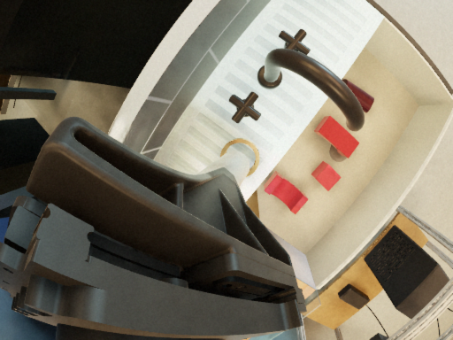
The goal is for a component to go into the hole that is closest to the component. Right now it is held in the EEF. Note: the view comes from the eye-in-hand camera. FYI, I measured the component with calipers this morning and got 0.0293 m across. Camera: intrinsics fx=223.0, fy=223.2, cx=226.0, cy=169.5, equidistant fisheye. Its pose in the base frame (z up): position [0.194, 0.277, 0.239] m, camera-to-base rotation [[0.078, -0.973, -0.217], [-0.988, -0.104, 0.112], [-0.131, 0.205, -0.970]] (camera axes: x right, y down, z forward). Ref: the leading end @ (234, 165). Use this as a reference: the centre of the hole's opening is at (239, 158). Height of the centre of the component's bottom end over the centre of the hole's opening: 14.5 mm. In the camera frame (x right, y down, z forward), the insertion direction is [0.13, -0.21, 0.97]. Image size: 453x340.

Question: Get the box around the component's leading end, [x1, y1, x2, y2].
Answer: [220, 150, 249, 180]
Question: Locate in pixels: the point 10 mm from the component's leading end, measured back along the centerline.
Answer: (232, 168)
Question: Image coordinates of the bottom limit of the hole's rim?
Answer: (239, 174)
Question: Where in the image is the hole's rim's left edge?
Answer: (223, 158)
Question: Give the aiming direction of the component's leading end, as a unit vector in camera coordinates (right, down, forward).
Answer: [0.27, -0.26, 0.93]
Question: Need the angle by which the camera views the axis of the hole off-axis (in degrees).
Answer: 10
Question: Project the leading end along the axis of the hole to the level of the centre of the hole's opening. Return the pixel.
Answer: (236, 163)
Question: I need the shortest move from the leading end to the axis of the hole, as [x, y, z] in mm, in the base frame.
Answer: [4.7, -3.2, 0.0]
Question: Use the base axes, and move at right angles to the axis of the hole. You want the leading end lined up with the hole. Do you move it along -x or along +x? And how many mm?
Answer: 4.7 mm +x
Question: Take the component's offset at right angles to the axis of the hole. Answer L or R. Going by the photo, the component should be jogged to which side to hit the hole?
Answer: R
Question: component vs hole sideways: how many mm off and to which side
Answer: 3.6 mm, left
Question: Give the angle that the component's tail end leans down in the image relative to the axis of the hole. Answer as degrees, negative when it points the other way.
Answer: 4
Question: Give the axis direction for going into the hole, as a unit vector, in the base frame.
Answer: [0.00, 0.00, -1.00]
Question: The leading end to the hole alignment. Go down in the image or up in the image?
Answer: up
